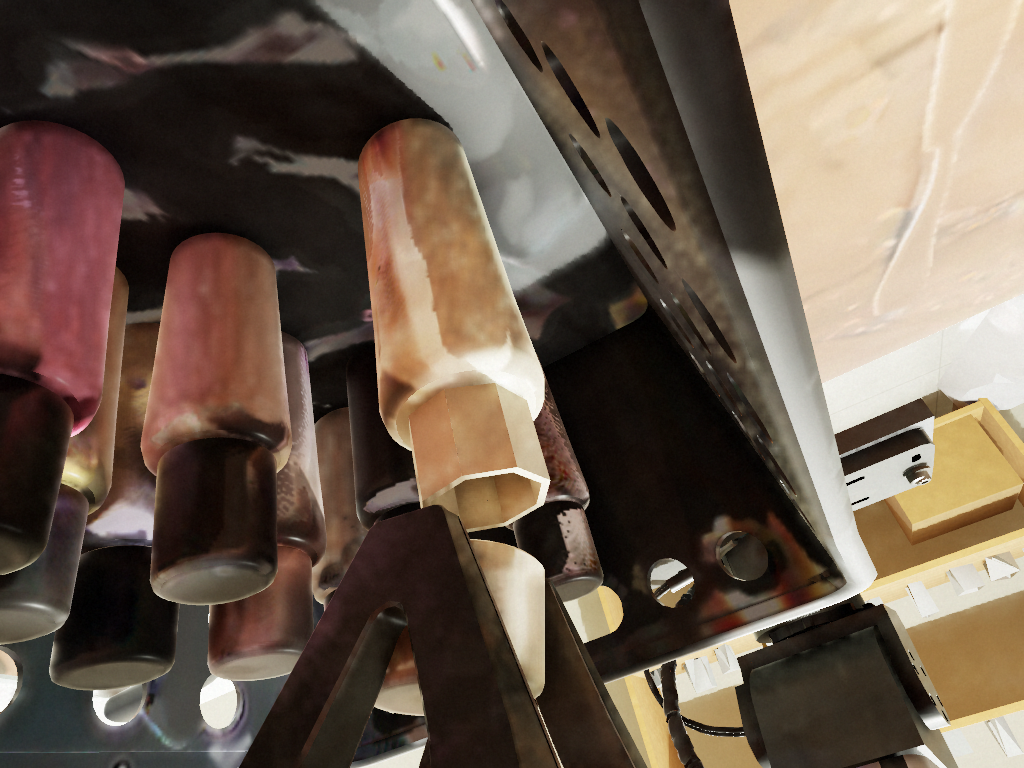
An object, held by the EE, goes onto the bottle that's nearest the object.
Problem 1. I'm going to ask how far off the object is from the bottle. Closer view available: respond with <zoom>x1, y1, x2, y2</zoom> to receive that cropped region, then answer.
<zoom>300, 360, 610, 670</zoom>
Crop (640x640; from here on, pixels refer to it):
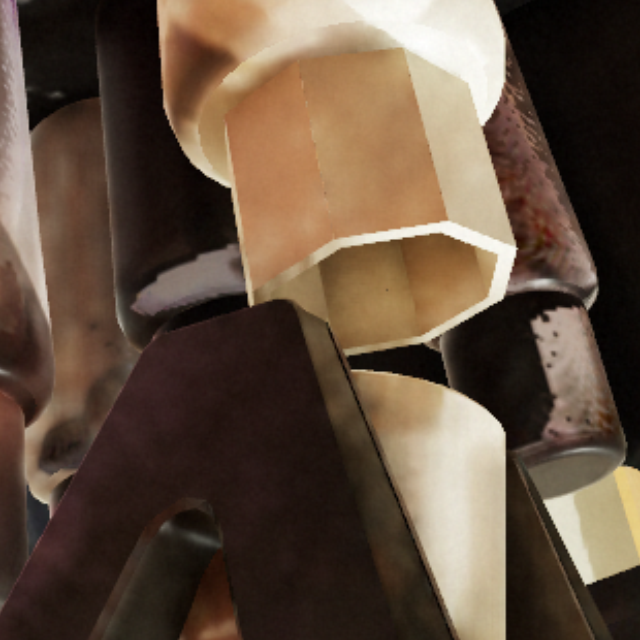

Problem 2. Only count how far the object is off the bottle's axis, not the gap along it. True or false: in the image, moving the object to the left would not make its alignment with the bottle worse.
False

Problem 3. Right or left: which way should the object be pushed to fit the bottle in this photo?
It should be pushed to the right.

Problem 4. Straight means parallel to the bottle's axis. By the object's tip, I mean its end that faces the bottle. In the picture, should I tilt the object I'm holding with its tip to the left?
Yes

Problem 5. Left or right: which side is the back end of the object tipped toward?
Left

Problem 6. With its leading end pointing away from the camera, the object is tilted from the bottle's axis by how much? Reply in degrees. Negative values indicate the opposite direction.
2.5

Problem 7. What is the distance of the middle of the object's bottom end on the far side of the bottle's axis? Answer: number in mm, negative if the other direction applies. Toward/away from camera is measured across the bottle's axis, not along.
6

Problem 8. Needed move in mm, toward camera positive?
6 mm
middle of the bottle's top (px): (384, 295)
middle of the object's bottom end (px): (334, 432)
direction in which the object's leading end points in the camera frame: [-0.01, -0.79, 0.62]
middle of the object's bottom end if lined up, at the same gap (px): (404, 386)
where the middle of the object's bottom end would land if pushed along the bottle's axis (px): (317, 342)
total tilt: 12.6°
